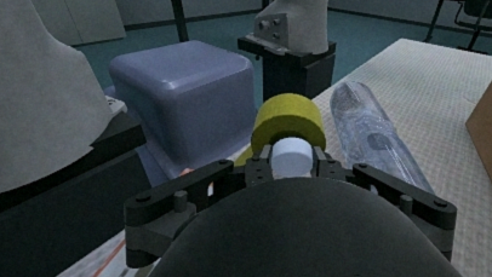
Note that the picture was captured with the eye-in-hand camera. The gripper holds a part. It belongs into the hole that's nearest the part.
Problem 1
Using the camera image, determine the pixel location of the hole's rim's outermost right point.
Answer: (308, 146)
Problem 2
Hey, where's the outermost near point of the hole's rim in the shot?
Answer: (288, 130)
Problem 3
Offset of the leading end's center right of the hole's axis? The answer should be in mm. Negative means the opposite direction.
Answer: 3
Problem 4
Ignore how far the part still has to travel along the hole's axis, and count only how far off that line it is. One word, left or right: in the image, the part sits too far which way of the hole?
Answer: right
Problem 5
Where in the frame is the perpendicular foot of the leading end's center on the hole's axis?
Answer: (288, 152)
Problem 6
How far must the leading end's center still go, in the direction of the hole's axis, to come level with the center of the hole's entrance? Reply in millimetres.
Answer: 7 mm
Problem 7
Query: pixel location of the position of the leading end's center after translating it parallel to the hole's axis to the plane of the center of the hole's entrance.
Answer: (292, 144)
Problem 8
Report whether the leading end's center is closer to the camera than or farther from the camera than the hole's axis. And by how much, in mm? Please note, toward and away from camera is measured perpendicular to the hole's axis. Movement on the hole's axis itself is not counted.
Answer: closer, 2 mm
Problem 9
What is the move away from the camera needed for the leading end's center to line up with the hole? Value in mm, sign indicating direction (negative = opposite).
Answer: 2
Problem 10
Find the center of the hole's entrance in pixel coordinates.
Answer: (288, 145)
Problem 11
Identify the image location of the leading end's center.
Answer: (292, 150)
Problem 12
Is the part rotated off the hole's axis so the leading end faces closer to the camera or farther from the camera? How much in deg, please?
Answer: closer, 7.3 degrees
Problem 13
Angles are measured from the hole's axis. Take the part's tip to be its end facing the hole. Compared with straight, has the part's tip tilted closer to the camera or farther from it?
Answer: Closer to the camera.
